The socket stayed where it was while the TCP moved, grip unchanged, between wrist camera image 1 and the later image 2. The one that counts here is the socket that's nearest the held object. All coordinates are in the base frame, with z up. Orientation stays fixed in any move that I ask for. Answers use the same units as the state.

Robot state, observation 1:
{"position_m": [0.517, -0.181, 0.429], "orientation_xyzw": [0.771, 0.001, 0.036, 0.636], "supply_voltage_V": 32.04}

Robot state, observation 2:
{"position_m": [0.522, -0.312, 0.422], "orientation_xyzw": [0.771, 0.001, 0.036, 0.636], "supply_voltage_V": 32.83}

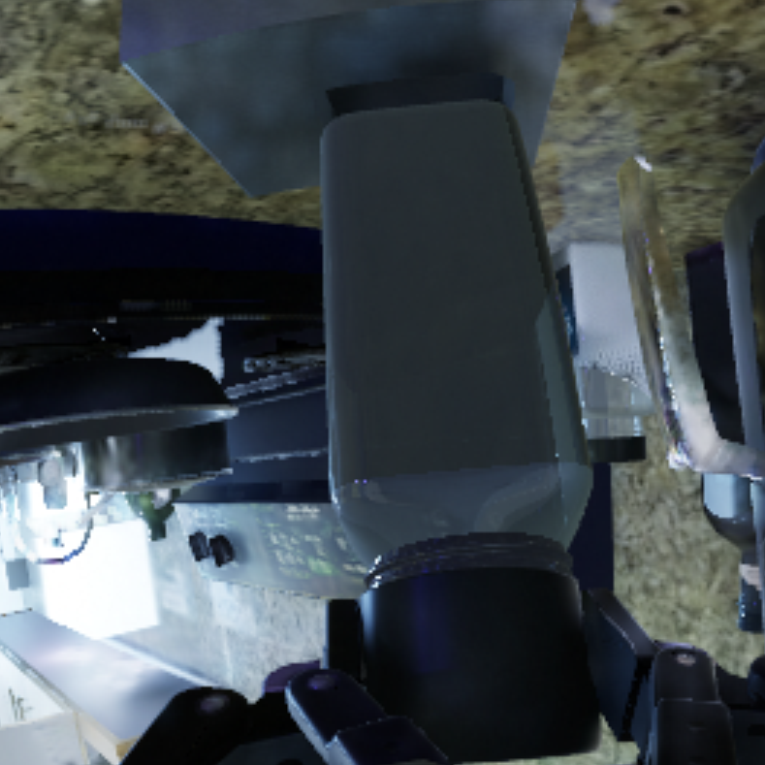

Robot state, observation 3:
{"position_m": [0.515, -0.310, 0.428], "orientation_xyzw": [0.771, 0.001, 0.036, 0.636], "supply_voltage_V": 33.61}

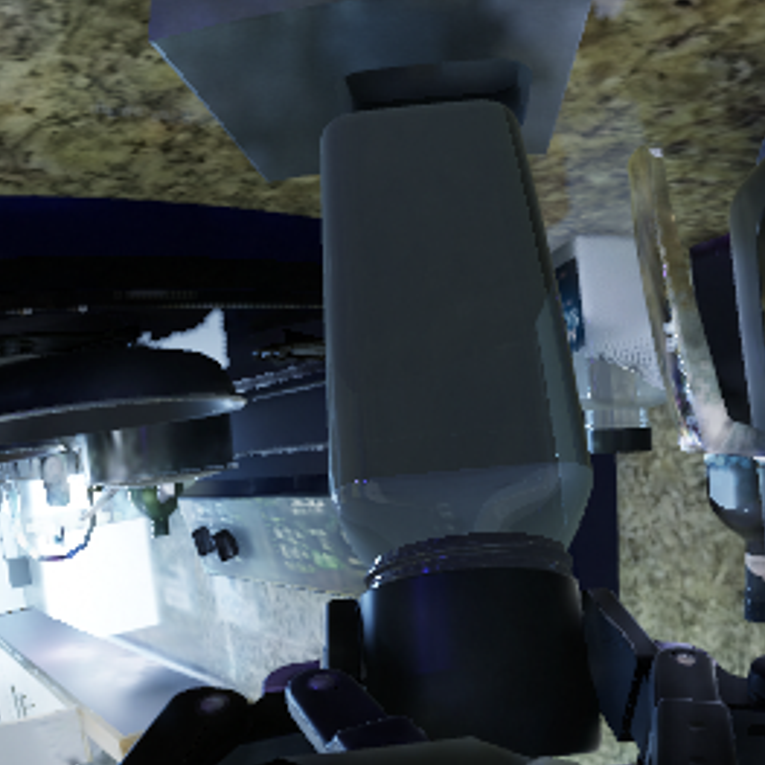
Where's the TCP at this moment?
[0.515, -0.310, 0.428]
